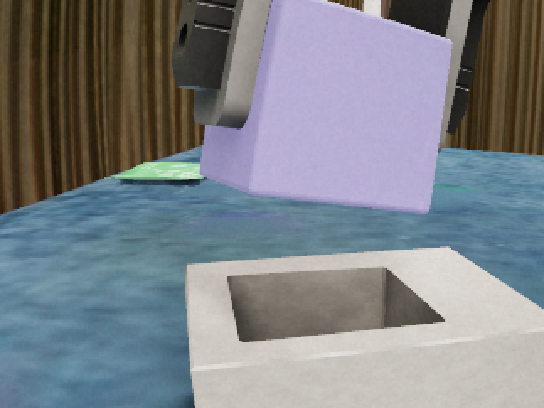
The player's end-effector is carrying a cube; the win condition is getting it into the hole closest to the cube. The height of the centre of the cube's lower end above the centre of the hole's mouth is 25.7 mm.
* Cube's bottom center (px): [305, 193]
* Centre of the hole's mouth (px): [324, 297]
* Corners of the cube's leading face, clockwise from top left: [194, 175], [343, 192], [430, 215], [250, 195]
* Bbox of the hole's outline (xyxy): [224, 264, 447, 342]
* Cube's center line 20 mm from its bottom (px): [321, 97]
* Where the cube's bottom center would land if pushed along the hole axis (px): [306, 310]
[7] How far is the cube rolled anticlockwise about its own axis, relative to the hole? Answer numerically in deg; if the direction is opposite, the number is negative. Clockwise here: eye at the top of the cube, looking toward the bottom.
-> 14
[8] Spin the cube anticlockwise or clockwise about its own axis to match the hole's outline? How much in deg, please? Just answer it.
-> 14 degrees clockwise
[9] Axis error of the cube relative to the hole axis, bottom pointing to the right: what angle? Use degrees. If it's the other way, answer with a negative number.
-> -9
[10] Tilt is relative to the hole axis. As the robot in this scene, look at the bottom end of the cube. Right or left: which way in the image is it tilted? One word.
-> left
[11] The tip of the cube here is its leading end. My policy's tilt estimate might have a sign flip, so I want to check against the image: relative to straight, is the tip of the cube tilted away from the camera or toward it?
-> The tip is tilted toward the camera.
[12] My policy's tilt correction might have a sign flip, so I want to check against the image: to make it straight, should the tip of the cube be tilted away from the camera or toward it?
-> The tip should be tilted away from the camera.
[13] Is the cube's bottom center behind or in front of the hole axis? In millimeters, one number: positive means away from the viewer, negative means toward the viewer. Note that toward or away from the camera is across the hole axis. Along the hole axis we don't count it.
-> -8
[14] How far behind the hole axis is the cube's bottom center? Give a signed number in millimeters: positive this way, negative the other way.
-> -8
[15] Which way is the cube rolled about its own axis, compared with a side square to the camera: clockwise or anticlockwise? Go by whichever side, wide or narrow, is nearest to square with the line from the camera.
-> Anticlockwise
